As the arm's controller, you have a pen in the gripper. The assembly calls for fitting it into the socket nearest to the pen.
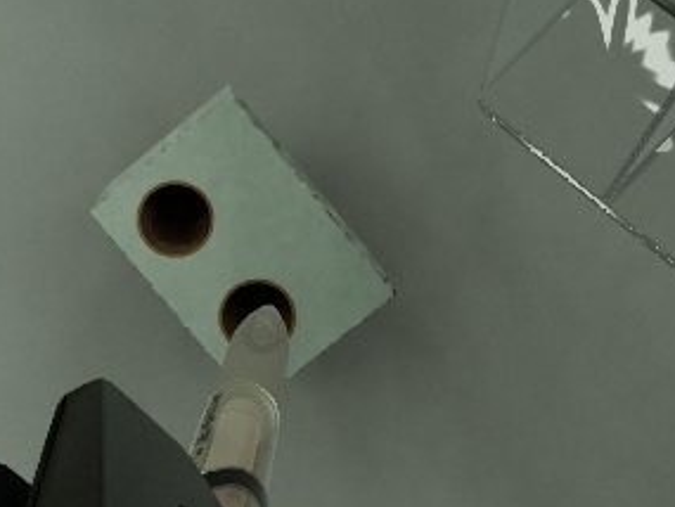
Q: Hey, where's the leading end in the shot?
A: (268, 314)
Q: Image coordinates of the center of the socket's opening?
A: (257, 317)
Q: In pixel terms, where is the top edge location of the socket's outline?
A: (257, 282)
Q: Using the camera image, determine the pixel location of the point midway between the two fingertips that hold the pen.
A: (67, 463)
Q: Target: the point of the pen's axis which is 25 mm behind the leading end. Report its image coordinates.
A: (258, 353)
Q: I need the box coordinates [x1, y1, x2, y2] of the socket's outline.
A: [222, 282, 292, 351]
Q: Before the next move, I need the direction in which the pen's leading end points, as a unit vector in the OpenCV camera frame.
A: [0.17, -0.18, 0.97]
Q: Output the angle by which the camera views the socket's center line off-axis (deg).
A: 13
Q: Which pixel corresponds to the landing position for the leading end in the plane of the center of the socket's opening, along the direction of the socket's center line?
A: (263, 283)
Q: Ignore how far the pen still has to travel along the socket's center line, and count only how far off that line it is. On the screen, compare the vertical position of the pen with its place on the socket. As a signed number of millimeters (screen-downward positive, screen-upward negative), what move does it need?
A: +7.0 mm
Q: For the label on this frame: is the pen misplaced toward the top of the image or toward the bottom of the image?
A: Top
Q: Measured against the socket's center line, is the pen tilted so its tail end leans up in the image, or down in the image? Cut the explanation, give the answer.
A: down
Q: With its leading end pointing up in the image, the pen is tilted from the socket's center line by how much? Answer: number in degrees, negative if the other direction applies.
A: 2
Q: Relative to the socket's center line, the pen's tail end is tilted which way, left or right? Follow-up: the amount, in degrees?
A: 6 degrees left
